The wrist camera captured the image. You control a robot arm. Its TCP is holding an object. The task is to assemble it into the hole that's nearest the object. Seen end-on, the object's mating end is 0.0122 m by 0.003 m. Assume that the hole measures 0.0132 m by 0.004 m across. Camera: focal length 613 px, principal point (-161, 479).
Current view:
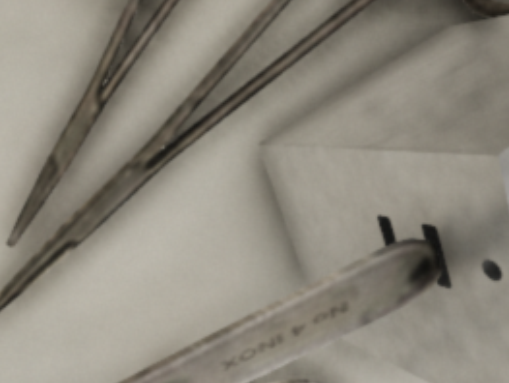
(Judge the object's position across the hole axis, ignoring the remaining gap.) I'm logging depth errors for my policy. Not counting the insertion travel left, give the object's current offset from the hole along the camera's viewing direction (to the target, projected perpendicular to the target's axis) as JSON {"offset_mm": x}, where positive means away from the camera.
{"offset_mm": -2.3}

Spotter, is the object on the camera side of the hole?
Yes

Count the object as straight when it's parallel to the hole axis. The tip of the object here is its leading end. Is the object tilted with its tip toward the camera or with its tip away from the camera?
It's tilted 5° with its tip away from the camera.
